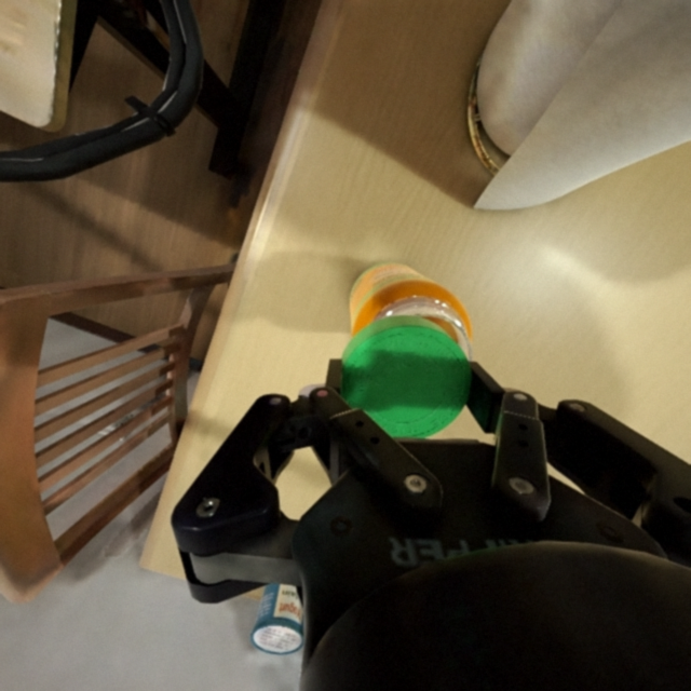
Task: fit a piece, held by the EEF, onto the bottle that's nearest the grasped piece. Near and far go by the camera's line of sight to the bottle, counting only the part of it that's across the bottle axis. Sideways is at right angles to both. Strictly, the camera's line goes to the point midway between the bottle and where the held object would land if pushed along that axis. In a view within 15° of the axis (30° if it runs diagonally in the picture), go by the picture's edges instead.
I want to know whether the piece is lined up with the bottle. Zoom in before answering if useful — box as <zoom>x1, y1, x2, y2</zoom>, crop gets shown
<zoom>270, 240, 570, 540</zoom>
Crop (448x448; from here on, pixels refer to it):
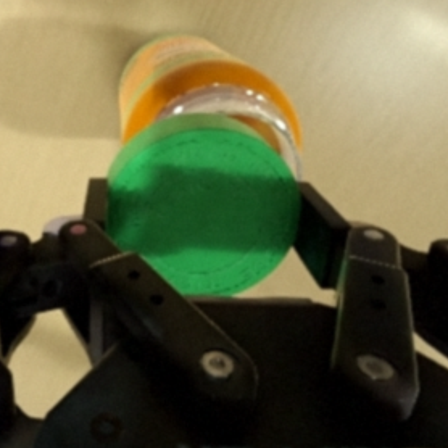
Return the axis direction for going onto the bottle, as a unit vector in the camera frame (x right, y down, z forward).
[0.00, -0.35, 0.94]
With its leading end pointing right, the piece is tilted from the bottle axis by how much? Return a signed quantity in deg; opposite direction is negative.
0
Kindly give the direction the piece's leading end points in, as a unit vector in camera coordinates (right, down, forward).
[0.00, -0.37, 0.93]
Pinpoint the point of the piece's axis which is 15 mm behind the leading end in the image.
[200, 219]
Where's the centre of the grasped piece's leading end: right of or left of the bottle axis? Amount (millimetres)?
Left, 16.0 mm
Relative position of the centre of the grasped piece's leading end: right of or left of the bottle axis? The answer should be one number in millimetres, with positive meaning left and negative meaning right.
16.0
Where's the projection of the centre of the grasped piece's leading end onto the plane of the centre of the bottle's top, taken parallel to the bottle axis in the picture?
[186, 184]
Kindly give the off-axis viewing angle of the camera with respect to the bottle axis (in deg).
28°
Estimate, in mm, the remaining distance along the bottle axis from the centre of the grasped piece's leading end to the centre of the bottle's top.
14.5 mm
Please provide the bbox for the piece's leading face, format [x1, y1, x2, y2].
[103, 113, 283, 274]
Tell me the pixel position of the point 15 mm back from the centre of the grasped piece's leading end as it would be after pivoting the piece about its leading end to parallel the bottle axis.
[199, 218]
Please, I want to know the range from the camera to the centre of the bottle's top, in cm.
18.5 cm
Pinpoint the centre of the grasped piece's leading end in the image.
[192, 199]
